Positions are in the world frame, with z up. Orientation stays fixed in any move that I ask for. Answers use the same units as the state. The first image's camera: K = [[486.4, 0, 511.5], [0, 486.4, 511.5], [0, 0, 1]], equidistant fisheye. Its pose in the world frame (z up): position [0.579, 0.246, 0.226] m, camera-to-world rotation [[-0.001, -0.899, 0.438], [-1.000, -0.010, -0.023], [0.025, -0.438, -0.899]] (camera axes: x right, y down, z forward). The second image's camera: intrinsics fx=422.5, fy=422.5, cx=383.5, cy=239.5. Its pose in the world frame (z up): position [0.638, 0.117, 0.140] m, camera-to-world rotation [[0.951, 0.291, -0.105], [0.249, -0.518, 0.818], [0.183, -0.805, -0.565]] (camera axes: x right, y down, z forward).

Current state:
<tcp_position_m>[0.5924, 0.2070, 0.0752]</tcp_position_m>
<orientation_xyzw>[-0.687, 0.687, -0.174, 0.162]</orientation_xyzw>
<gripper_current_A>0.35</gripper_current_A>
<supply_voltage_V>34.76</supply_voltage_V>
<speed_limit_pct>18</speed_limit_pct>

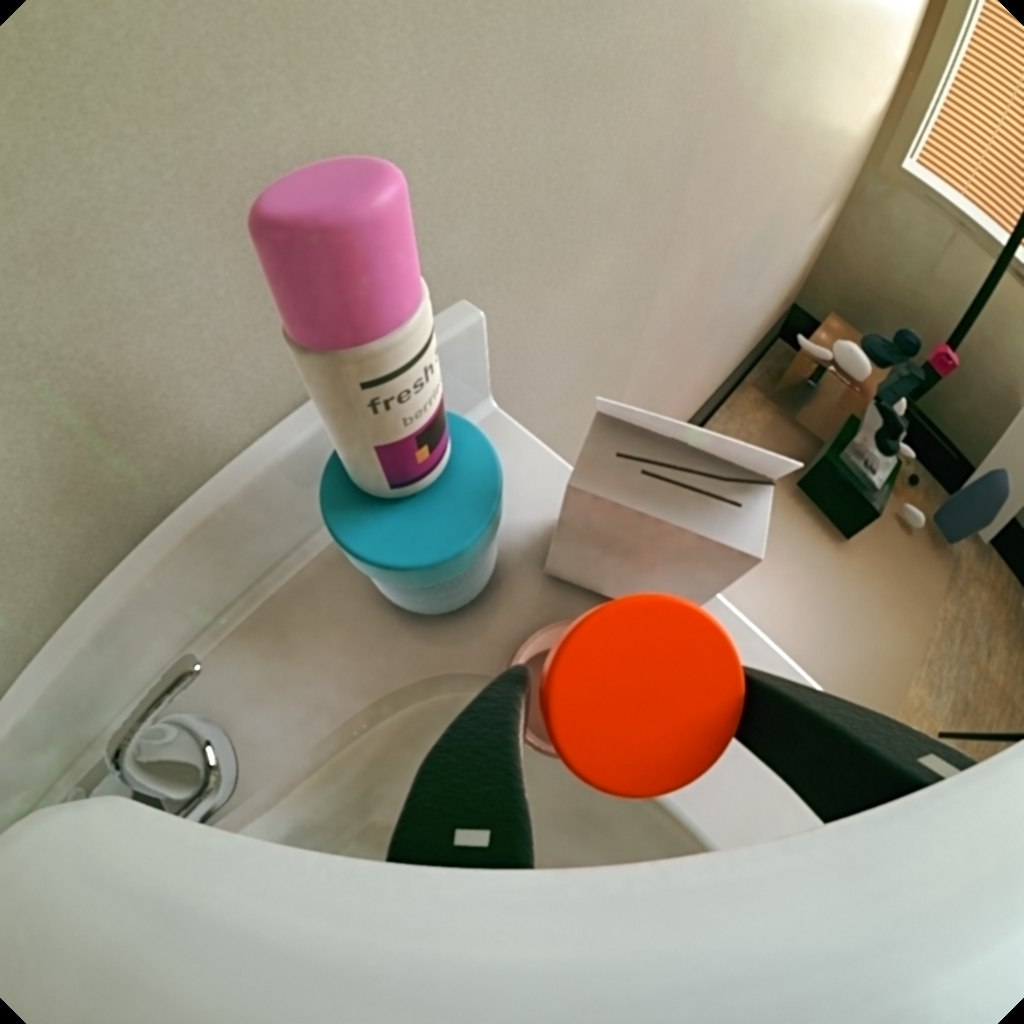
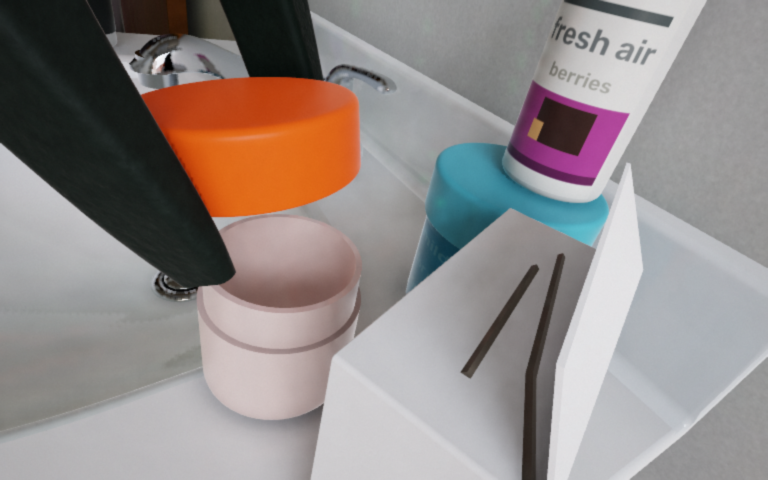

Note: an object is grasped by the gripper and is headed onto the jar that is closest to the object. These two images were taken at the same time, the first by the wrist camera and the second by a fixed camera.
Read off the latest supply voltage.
34.76 V

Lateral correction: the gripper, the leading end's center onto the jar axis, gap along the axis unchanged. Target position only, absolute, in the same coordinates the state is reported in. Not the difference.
[0.5978, 0.2176, 0.0752]

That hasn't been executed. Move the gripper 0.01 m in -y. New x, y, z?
[0.5924, 0.1970, 0.0752]
